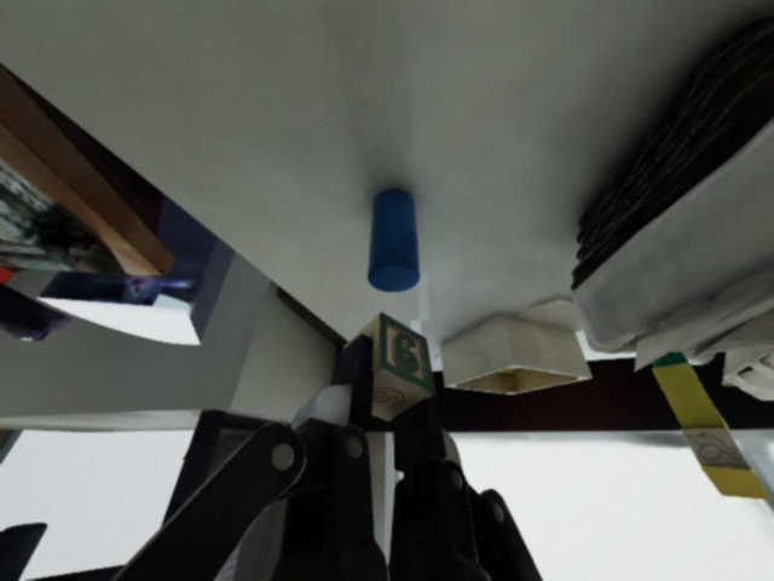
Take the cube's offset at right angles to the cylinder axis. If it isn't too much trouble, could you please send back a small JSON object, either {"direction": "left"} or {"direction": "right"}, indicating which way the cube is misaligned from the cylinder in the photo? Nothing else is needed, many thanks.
{"direction": "left"}
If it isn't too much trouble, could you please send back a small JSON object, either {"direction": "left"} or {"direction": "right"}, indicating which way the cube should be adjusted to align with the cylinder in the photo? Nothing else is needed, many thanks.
{"direction": "right"}
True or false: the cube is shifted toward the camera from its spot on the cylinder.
False
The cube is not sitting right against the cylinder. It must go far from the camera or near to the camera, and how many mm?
Near to the camera, by 5.3 mm.
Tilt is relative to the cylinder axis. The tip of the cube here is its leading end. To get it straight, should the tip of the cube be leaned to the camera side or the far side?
Lean it 21° to the camera side.
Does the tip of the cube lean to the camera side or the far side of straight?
It leans to the far side, by 21°.
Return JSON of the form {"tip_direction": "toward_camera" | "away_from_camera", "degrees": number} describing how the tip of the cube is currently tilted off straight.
{"tip_direction": "away_from_camera", "degrees": 21}
